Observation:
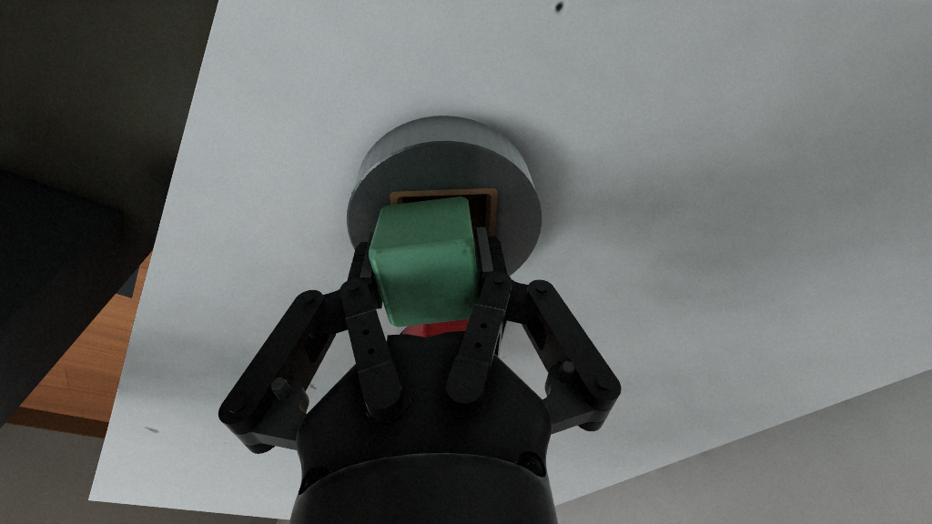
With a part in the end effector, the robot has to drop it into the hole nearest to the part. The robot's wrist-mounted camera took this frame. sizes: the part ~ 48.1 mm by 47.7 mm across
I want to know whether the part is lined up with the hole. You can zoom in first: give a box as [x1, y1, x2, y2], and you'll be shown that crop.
[300, 150, 510, 360]
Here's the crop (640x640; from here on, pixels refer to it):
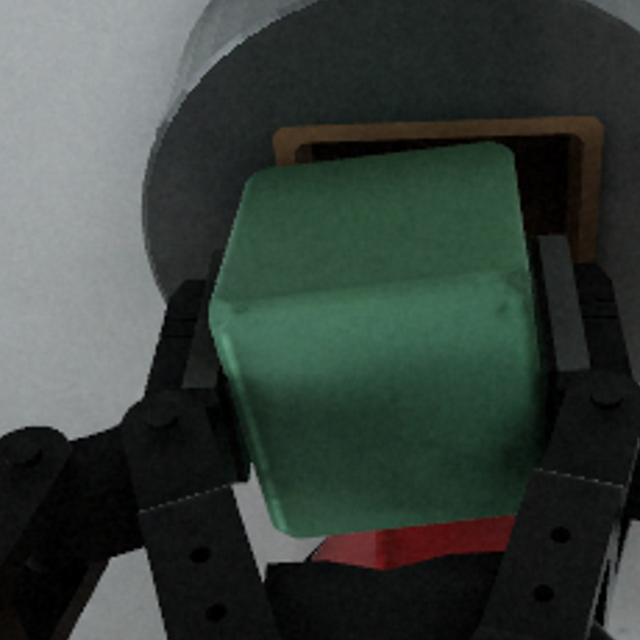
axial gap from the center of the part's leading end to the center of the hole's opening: 3.7 mm
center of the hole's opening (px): (445,252)

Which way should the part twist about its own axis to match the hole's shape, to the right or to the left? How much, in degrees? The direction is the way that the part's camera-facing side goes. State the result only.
right, 5 degrees

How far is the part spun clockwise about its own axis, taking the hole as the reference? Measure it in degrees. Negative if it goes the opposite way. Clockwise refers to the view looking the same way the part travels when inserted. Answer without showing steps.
-5
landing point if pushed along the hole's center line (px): (399,252)
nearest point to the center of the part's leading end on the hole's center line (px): (445,264)
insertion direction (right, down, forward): [-0.06, -0.68, 0.73]
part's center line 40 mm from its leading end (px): (393,390)
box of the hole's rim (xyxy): [292, 132, 584, 355]

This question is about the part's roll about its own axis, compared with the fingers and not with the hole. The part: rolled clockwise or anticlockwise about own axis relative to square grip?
anticlockwise

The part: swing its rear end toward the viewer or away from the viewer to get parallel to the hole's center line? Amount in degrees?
away, 8 degrees
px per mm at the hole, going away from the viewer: 4.0

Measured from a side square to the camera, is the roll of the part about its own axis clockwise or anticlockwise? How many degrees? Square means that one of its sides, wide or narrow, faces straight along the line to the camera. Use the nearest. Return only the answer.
anticlockwise, 11 degrees
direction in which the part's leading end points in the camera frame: [-0.05, -0.57, 0.82]
